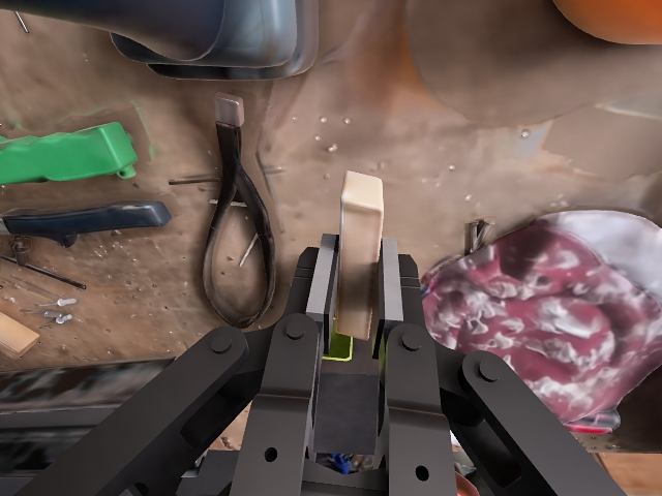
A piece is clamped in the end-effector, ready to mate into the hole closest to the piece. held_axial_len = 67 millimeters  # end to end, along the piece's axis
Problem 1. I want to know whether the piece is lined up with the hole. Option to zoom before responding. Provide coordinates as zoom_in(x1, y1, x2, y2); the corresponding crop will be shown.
zoom_in(200, 130, 500, 430)
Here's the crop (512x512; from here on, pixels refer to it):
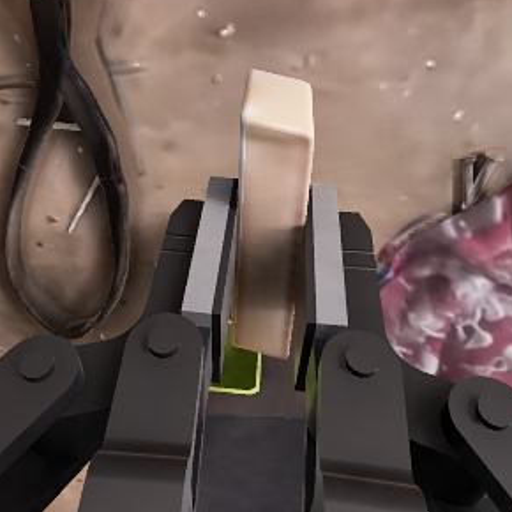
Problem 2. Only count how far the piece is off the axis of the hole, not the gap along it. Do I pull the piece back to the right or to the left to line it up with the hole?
left
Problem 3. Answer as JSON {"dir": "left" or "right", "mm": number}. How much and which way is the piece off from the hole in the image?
{"dir": "right", "mm": 11.3}
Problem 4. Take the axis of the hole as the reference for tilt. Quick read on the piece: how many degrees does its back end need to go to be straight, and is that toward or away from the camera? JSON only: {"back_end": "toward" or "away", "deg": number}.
{"back_end": "away", "deg": 11}
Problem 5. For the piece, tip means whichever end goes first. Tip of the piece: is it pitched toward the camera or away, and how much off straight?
Away, 11°
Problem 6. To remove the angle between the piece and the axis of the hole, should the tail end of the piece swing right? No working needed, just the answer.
No
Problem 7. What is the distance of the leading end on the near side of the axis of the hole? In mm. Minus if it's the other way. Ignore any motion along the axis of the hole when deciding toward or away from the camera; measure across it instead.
4.5
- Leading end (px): (262, 326)
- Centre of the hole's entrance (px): (222, 352)
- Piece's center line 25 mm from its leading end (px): (269, 258)
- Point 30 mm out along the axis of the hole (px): (208, 263)
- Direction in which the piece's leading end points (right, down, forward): [-0.02, 0.77, 0.64]
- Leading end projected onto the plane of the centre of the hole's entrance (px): (265, 359)
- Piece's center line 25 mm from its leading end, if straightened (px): (253, 246)
